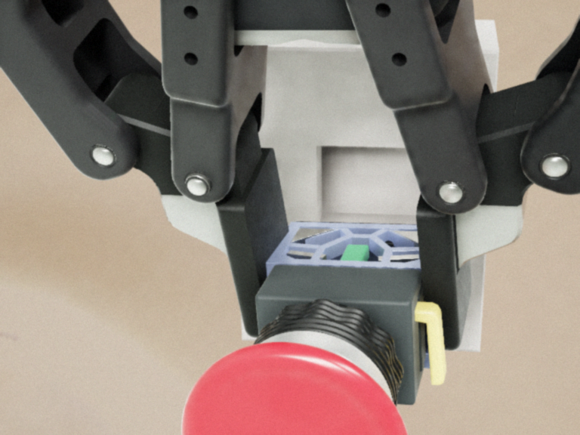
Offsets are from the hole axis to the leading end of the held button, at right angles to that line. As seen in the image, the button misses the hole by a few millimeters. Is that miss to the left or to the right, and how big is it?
To the left, 2 mm
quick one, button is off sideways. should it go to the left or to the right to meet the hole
to the right
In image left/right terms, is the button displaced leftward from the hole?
Yes
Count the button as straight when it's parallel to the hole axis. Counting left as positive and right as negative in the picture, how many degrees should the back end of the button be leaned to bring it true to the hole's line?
-7°
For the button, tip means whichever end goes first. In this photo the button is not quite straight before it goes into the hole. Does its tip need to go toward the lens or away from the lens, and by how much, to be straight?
Toward the lens, 3°
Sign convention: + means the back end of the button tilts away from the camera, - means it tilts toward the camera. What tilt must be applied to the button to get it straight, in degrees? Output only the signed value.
+3
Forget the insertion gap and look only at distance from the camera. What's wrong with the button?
Too far from the camera.
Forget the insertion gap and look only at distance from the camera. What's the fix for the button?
Move it toward the camera.
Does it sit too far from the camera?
Yes.
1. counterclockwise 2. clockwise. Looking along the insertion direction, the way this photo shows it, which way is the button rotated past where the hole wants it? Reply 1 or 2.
1
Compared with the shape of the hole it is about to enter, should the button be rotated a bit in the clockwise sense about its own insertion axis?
Yes
